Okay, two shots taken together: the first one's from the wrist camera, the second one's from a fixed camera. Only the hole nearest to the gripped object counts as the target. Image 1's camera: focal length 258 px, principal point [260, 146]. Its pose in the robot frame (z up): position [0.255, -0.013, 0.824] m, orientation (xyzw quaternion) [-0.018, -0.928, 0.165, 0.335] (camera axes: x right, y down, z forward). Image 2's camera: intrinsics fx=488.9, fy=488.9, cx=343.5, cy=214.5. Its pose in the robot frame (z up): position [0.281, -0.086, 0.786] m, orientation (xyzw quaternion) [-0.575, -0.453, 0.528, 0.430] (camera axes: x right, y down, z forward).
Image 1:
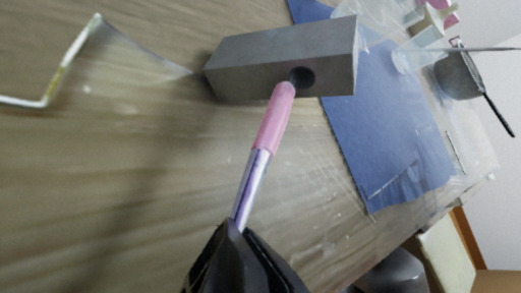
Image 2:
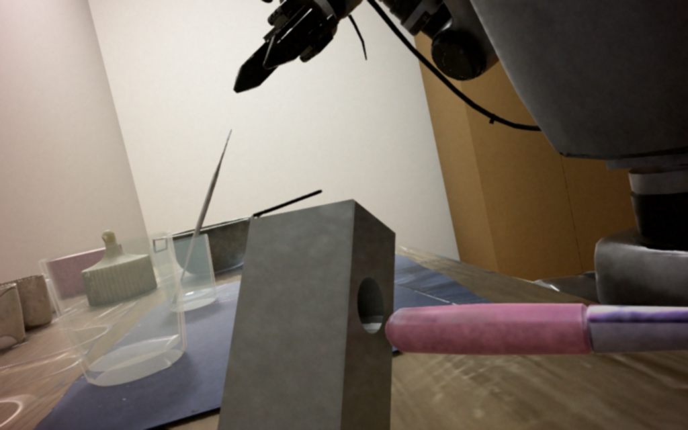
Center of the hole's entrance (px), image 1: [301, 78]
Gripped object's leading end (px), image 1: [286, 85]
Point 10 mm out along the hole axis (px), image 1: [297, 90]
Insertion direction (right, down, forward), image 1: [0.27, -0.77, 0.57]
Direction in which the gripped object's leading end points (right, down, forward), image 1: [0.29, -0.78, 0.55]
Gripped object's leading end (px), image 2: [389, 330]
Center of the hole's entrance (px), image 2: [371, 305]
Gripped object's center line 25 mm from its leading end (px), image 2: [493, 329]
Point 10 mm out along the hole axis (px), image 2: [407, 302]
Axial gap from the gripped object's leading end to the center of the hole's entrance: 5.4 mm
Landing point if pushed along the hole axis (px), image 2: [369, 331]
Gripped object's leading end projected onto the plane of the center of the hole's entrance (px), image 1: [289, 78]

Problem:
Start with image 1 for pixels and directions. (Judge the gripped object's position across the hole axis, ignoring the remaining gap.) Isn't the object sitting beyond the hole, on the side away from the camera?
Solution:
Yes

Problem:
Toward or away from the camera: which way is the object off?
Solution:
Away from the camera

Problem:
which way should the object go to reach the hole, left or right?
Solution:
right

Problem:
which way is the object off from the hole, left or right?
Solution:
left

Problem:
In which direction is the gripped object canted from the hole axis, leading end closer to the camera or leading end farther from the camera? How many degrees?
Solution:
1° closer

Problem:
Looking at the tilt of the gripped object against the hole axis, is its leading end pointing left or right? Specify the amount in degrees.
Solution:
1° right
